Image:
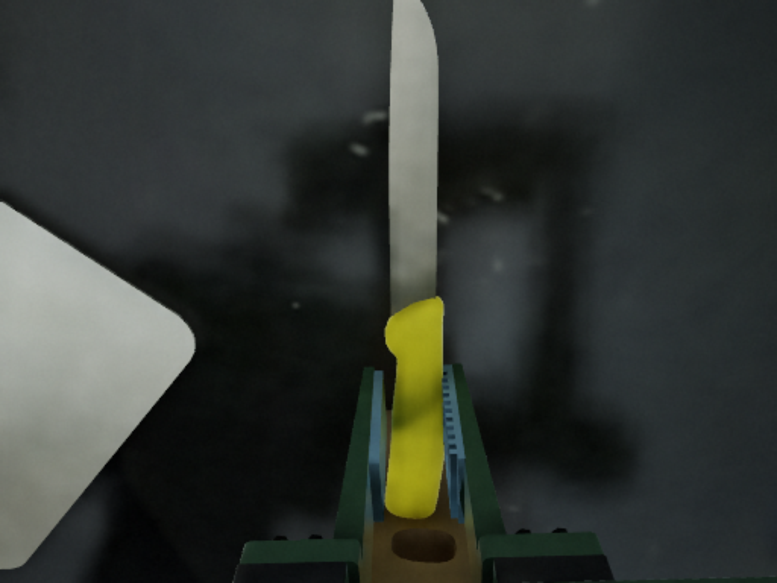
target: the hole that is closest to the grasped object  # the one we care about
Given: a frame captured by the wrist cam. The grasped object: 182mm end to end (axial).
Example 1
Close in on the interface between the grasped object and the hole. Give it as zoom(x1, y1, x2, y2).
zoom(220, 303, 500, 583)
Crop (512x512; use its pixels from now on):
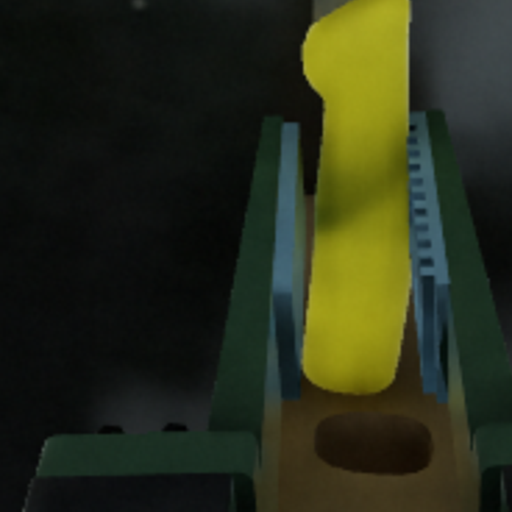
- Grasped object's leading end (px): [351, 385]
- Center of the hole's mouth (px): [373, 442]
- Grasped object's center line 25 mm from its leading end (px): [355, 295]
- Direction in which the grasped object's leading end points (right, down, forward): [-0.01, 0.88, 0.47]
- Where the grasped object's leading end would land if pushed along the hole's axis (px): [351, 388]
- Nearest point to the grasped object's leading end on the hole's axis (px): [373, 439]
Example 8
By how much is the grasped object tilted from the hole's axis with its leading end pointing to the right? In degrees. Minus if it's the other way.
0
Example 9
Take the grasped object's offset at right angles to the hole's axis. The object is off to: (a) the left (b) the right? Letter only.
a
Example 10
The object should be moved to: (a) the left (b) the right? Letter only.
b
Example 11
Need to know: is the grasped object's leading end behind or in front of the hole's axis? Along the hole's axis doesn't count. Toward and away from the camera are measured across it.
Behind
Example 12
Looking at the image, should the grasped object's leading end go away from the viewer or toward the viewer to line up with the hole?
Toward
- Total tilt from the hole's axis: 0°
